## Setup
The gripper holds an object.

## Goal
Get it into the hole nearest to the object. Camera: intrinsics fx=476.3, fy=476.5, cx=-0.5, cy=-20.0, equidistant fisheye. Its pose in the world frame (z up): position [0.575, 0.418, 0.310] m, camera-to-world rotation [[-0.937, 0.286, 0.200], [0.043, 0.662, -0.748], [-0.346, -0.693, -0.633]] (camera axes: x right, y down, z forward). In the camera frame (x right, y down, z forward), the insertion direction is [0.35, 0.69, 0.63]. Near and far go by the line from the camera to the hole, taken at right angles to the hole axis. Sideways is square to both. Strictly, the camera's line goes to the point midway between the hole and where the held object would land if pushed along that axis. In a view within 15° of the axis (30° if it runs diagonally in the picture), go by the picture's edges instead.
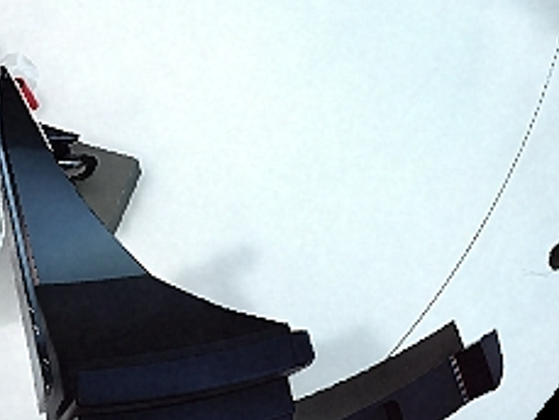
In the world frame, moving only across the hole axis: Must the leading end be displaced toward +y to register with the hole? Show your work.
Move to the right ≈ 7.8 mm, along [-0.95, -0.32, 0.00]
Move further from the camera ≈ 1.4 mm, along [0.32, -0.95, 0.00]
y: 7.8 × -0.32 + 1.4 × -0.95 = -3.8 mm
Answer: No
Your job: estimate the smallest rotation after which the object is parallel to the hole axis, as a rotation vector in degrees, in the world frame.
[0, 0, 0]
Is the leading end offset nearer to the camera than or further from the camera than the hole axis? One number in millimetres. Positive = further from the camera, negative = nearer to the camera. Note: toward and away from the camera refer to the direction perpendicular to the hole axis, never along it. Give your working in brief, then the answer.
Leading end at (70,170), hole at (82,166)
Gap along the axis ≈ 6.8 mm
Pushed straight in, it lands at (73,174)
Its miss has a component of 1.8 px nearer to the camera
Scale that way ≈ 1.35 px/mm
Offset = 1.8 / 1.35 = 1.3 mm
Answer: -1.3
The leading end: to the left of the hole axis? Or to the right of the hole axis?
Left
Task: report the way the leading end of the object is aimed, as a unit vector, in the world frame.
[0.00, 0.00, -1.00]
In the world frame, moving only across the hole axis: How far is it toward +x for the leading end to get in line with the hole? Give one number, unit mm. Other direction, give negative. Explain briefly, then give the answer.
Move to the right ≈ 7.8 mm, along [-0.95, -0.32, 0.00]
Move further from the camera ≈ 1.4 mm, along [0.32, -0.95, 0.00]
x: 7.8 × -0.95 + 1.4 × 0.32 = -7.0 mm
Answer: -7.0
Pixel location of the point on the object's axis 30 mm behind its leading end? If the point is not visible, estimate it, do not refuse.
(59,151)
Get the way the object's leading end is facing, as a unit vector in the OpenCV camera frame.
[0.35, 0.69, 0.63]
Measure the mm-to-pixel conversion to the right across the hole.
1.5
